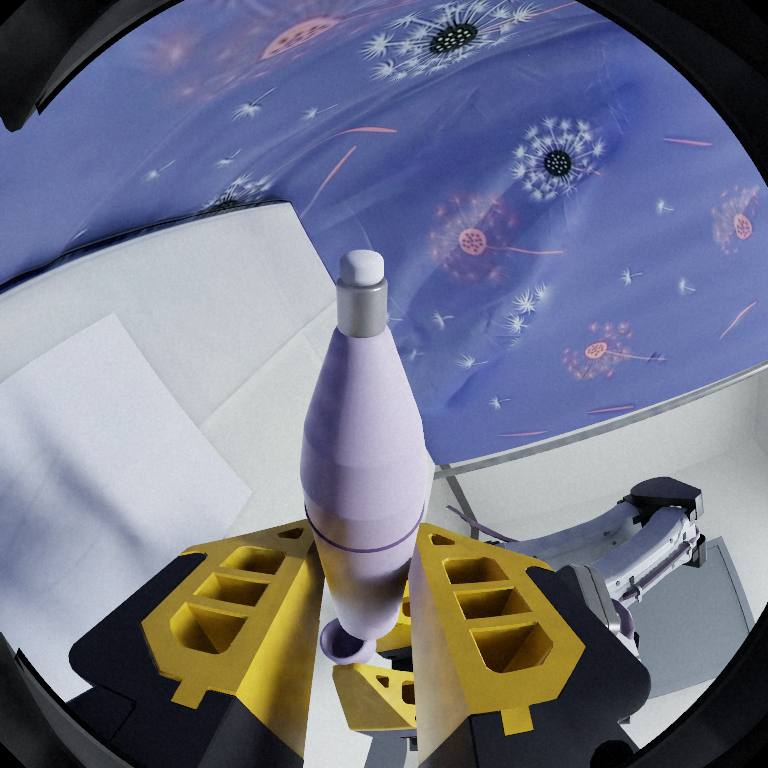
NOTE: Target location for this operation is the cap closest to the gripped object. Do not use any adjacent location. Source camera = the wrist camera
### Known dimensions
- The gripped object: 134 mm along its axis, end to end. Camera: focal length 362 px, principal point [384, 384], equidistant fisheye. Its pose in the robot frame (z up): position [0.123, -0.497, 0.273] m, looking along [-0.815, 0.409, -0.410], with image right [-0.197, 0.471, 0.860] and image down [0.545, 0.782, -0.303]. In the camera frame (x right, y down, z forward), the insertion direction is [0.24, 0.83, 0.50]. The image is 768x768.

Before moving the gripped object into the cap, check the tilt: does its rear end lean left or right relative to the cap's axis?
right
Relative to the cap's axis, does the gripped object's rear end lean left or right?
right
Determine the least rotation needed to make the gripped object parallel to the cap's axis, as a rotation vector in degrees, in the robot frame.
[17, -1, -4]
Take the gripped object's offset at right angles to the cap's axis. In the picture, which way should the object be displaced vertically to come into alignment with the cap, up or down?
Down
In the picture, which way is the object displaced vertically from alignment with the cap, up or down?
Up
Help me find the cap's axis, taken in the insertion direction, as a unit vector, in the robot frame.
[0.00, 0.97, -0.25]
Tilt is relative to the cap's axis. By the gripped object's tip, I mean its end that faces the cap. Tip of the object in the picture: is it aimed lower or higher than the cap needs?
higher
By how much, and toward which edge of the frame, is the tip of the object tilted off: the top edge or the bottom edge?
7° toward the top edge
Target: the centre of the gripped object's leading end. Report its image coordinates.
[368, 622]
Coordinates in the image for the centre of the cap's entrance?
[343, 637]
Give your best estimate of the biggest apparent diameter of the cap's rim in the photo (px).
44
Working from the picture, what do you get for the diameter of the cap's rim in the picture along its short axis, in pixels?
39
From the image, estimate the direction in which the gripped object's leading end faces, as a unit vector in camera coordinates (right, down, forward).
[-0.03, 0.79, 0.61]
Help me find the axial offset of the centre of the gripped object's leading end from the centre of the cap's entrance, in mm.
5
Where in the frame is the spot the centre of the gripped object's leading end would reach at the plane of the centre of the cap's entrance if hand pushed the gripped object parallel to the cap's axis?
[371, 626]
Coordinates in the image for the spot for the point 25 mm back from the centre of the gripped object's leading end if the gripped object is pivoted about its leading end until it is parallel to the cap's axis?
[347, 596]
